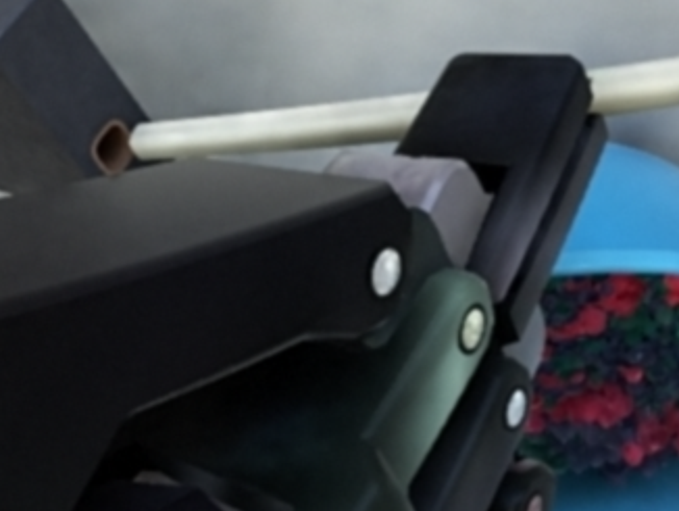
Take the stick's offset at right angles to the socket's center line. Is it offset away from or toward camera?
Away

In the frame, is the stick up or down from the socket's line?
It's up from the line in the frame.

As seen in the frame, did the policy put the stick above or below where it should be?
Above

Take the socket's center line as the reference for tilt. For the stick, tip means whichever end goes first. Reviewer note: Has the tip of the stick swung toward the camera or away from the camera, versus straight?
The tip has swung 6° toward the camera.

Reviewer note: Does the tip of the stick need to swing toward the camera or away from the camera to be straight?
The tip needs to swing 6° away from the camera.

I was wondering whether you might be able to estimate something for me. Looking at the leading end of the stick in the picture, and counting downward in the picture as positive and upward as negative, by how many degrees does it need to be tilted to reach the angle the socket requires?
-10°

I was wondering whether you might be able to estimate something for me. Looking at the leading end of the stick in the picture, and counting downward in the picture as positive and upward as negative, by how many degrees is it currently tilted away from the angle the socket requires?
+10°
